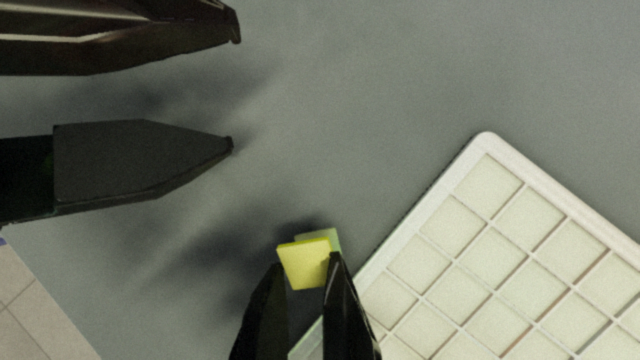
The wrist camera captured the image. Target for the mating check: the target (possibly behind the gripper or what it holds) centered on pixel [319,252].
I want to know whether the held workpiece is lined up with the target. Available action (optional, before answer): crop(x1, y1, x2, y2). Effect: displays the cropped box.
crop(240, 180, 380, 320)
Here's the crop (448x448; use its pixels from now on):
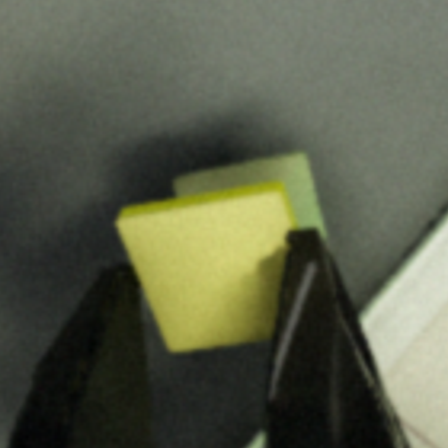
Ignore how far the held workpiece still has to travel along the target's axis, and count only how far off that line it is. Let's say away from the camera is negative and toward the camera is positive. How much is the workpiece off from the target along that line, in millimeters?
+6 mm
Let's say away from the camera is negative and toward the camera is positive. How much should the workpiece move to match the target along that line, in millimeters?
-6 mm
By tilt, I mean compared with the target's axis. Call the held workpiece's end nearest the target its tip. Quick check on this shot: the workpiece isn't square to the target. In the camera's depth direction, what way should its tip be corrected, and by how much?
Away from the camera, 17°
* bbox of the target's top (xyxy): [171, 152, 337, 311]
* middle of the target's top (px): (253, 232)
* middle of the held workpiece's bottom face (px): (225, 263)
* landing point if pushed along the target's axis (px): (246, 199)
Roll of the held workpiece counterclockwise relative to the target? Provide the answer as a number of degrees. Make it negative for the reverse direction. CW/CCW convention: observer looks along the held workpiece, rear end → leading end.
1
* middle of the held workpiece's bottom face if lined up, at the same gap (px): (234, 303)
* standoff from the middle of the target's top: 32 mm
